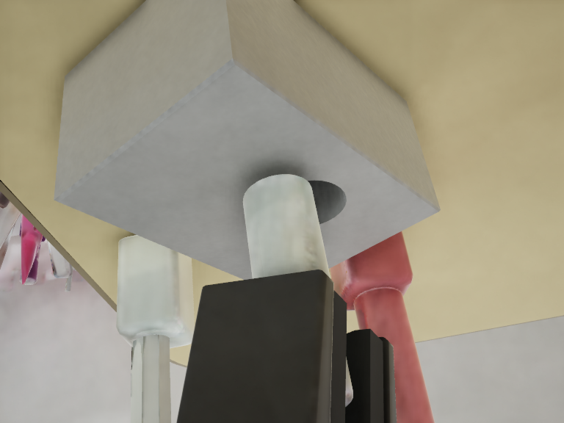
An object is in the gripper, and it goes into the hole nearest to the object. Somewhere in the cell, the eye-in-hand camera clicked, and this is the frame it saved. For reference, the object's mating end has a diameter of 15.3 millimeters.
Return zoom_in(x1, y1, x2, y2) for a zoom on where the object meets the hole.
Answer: zoom_in(100, 60, 400, 360)
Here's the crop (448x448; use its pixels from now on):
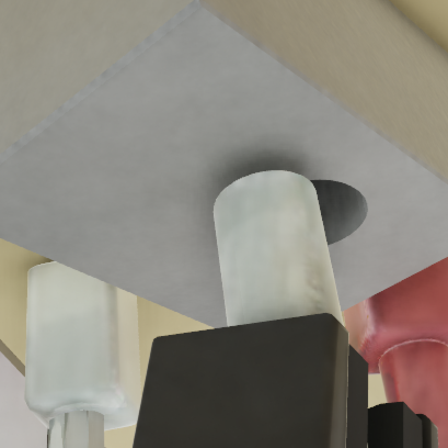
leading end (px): (263, 195)
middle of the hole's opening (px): (309, 216)
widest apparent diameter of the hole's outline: 119 px
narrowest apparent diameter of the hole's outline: 68 px
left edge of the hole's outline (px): (249, 226)
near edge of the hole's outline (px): (304, 180)
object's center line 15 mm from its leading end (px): (279, 284)
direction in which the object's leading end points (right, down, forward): [-0.15, -0.81, 0.56]
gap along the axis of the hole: 3.0 mm
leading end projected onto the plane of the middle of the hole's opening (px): (261, 178)

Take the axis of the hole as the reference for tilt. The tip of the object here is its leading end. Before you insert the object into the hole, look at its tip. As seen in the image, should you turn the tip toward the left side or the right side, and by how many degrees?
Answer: The right side, 2 degrees

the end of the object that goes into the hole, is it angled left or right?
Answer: left

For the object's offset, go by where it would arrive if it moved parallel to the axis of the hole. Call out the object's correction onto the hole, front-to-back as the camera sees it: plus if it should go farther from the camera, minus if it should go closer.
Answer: +11.5 mm
